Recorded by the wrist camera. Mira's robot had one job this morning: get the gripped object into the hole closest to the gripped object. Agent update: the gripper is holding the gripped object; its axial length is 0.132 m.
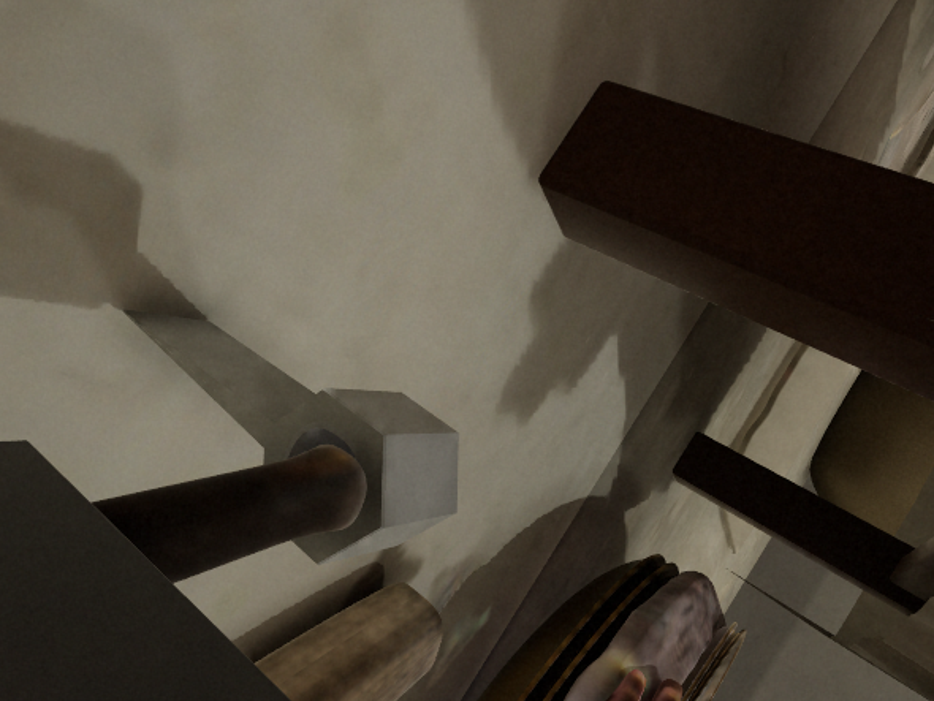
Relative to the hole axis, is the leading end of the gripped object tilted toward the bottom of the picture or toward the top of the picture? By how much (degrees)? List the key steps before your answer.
Leading end at (336, 485)
30 mm back along its center line: (180, 531)
If it were straight, that would be at (169, 504)
The difference has a component of 27.6 px toward the bottom of the picture
At about 9.46 px/mm, that's 27.6 / 9.46 = 2.9 mm
Its tail end leans asin(2.9 / 30) = 6° that way, so its leading end points toward the top of the picture
So: 6° up
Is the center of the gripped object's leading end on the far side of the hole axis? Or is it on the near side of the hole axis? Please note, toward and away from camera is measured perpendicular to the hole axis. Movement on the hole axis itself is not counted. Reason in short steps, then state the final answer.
Leading end at (336, 485), hole at (319, 476)
Gap along the axis ≈ 5.3 mm
Pushed straight in, it lands at (357, 483)
Its miss has a component of 37.3 px to the near side
Scale that way ≈ 5.43 px/mm
Offset = 37.3 / 5.43 = 6.9 mm
So: Near side
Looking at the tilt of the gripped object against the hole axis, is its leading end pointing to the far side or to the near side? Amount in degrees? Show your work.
If it were straight, the gripped object would be seen about 37° from end-on
It's seen about 35° from end-on
Its tail end leans 37 - 35 = 2° to the near side, so its leading end points to the far side
So: 2° to the far side
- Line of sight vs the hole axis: 38°
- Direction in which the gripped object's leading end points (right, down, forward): [0.48, -0.01, 0.88]
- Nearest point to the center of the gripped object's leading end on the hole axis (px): (297, 478)
